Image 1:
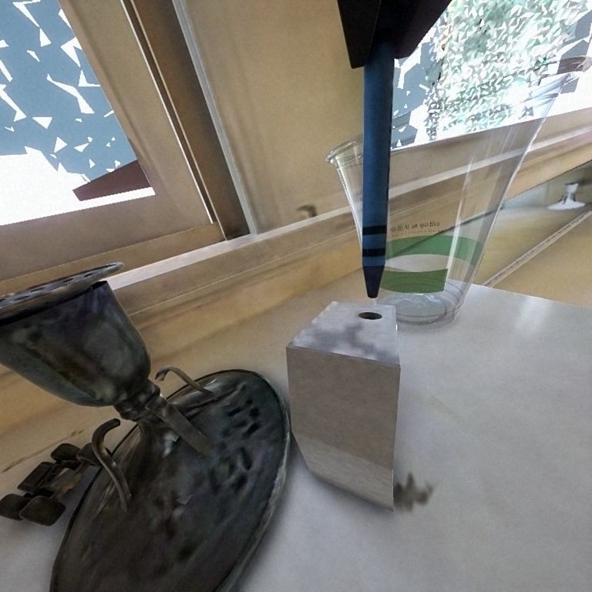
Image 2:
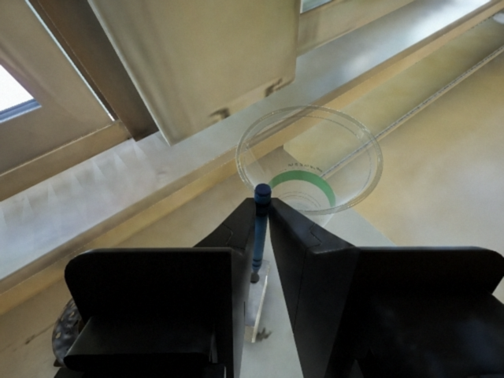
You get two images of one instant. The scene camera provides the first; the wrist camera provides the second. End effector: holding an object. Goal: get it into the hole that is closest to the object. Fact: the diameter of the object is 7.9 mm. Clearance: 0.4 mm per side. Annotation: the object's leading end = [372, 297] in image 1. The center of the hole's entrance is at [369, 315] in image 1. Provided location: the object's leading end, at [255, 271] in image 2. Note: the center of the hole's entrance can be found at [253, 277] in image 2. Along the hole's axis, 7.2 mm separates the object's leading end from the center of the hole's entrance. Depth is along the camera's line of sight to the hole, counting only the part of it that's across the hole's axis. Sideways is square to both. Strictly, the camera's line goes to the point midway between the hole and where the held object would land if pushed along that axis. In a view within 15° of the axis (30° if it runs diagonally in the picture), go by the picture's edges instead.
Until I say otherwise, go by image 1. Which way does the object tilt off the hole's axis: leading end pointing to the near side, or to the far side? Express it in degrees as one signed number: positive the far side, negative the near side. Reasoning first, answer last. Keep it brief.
If it were straight, the object would be seen about 77° from end-on
It's seen about 72° from end-on
Its tail end leans 77 - 72 = 5° to the near side, so its leading end points to the far side
=> 5
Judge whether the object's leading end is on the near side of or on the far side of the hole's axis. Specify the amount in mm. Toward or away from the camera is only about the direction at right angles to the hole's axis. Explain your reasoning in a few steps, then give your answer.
Image 1: leading end at [372, 297], hole at [369, 315]
Image 2: leading end at [255, 271], hole at [253, 277]
Let g be the gap along the axis, d the offset away from image 1's camera, and s the offset to the right in image 1
s ≈ 0.7 mm
In image 1 it looks 7.0 mm out along the axis: 0.95 g + 0.32 d = 7.0
In image 2 it looks 4.0 mm out along the axis: 0.47 g + 0.88 d - 0.07 s = 4.0
Solving: g = 7.1 mm, d = 0.8 mm
=> far side, 0.8 mm
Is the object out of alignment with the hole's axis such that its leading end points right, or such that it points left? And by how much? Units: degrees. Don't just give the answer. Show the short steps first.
Leading end at [372, 297]
50 mm back along its center line: [376, 140]
If it were straight, that would be at [378, 146]
The difference has a component of 1.9 px left
At about 3.58 px/mm, that's 1.9 / 3.58 = 0.5 mm
Its tail end leans asin(0.5 / 50) = 1° that way, so its leading end points right
=> right, 1 degree
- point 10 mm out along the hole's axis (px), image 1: [370, 290]
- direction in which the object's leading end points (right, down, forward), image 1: [0.09, 0.95, 0.29]
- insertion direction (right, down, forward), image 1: [0.05, 0.97, 0.22]
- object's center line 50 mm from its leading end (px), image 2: [259, 232]
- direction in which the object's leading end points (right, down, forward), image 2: [-0.03, 0.71, 0.70]
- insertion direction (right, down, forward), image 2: [-0.06, 0.76, 0.65]
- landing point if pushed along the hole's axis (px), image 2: [254, 276]
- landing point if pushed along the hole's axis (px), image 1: [371, 315]
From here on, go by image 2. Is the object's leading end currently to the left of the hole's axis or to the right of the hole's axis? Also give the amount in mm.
right, 0.7 mm
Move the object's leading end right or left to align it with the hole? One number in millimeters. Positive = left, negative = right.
0.7
